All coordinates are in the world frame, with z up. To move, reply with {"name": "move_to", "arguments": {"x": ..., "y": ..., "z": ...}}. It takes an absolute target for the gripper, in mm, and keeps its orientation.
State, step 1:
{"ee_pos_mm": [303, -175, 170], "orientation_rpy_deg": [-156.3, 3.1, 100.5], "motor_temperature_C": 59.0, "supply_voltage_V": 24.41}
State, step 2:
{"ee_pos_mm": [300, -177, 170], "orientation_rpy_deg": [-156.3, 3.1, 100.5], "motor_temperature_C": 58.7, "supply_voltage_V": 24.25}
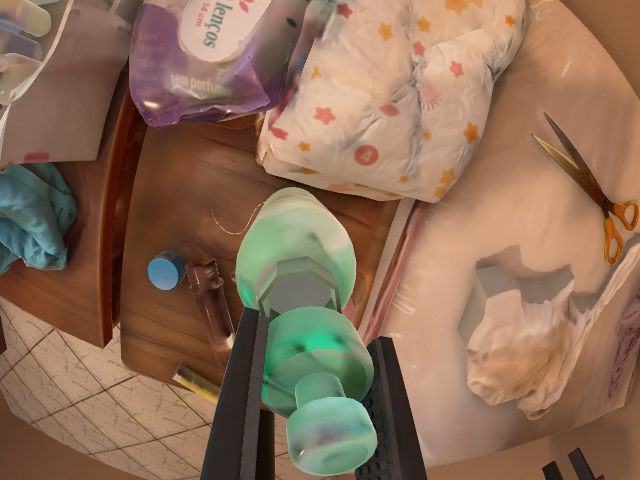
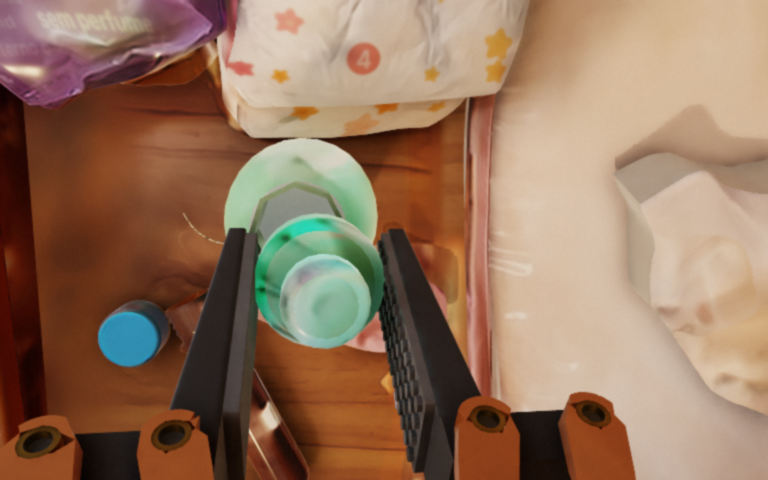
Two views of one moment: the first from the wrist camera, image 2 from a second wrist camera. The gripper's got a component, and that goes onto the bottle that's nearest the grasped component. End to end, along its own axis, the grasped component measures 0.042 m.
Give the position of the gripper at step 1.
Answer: [303, -175, 170]
